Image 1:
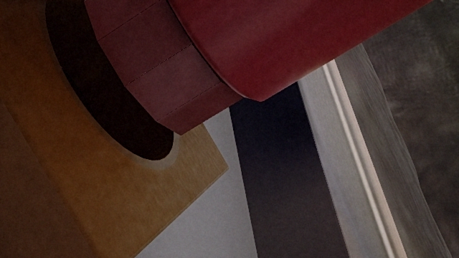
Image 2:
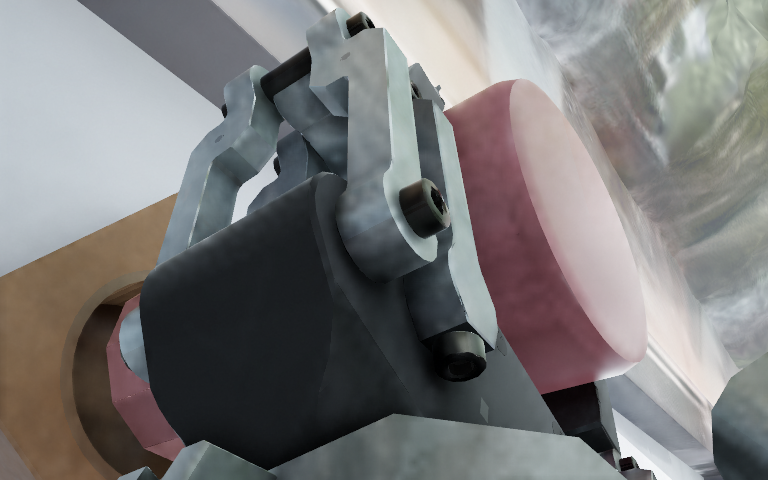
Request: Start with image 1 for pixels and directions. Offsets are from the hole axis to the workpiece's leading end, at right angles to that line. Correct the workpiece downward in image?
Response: No
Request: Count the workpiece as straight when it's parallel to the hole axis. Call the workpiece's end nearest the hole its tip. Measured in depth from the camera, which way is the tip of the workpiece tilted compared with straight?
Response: Toward the camera
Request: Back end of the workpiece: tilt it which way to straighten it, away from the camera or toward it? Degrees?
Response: Toward the camera, 3°
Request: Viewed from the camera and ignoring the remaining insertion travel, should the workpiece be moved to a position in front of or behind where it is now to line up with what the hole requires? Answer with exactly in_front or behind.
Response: in_front
